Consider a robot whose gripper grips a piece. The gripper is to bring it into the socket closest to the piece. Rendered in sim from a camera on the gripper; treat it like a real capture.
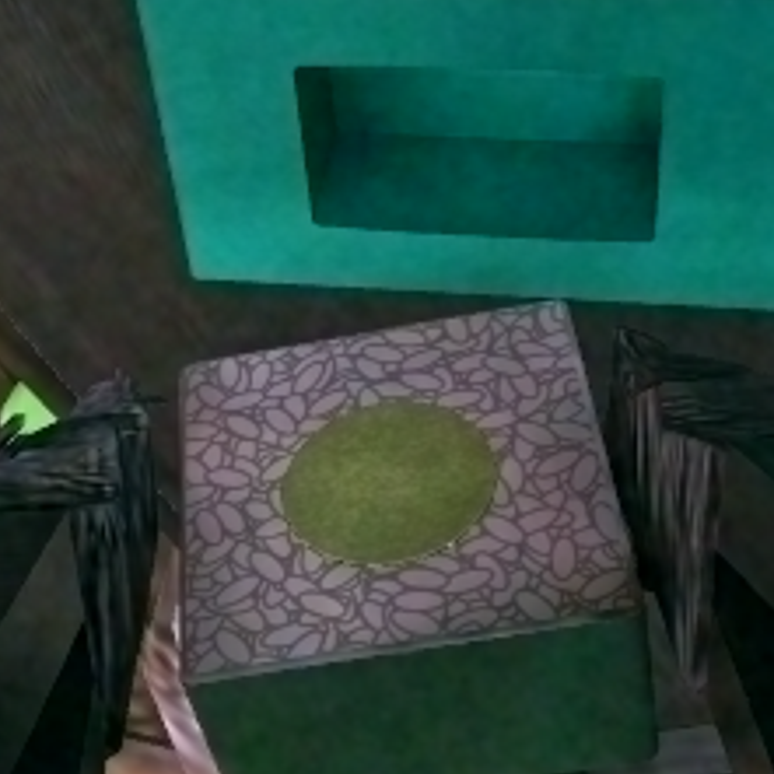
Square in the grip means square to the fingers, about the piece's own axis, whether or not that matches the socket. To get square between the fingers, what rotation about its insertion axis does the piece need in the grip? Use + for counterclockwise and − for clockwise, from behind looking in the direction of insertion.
-8°
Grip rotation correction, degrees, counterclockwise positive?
-8°
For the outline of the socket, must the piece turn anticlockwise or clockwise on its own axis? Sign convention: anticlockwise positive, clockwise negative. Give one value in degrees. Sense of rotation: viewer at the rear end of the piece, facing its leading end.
-6
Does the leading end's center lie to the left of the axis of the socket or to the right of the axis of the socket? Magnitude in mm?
Left, 5 mm
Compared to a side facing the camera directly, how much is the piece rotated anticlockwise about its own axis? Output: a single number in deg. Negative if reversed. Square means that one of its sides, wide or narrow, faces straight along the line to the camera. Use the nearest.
+5
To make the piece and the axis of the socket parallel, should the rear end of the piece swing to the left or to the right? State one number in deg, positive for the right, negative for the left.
-12
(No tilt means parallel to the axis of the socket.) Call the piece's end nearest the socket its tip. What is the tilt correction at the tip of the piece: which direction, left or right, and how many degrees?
Right, 12°
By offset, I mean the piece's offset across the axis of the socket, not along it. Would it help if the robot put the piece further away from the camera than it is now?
No
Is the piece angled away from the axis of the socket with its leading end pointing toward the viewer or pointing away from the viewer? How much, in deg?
Away, 5°
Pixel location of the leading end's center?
x=388, y=403
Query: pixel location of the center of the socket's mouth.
x=478, y=156
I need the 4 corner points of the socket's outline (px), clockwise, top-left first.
x=291, y=62, x=666, y=75, x=654, y=244, x=313, y=228
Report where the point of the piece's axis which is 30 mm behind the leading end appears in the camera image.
x=417, y=656
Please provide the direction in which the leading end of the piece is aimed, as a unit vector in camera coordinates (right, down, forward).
[-0.07, -0.69, 0.72]
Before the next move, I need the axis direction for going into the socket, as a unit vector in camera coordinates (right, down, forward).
[0.15, -0.73, 0.67]
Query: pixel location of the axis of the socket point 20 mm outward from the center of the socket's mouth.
x=458, y=285
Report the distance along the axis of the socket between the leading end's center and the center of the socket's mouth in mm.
35 mm
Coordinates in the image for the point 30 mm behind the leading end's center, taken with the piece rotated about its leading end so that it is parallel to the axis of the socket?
x=340, y=667
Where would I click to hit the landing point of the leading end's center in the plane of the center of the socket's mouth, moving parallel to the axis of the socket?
x=431, y=169
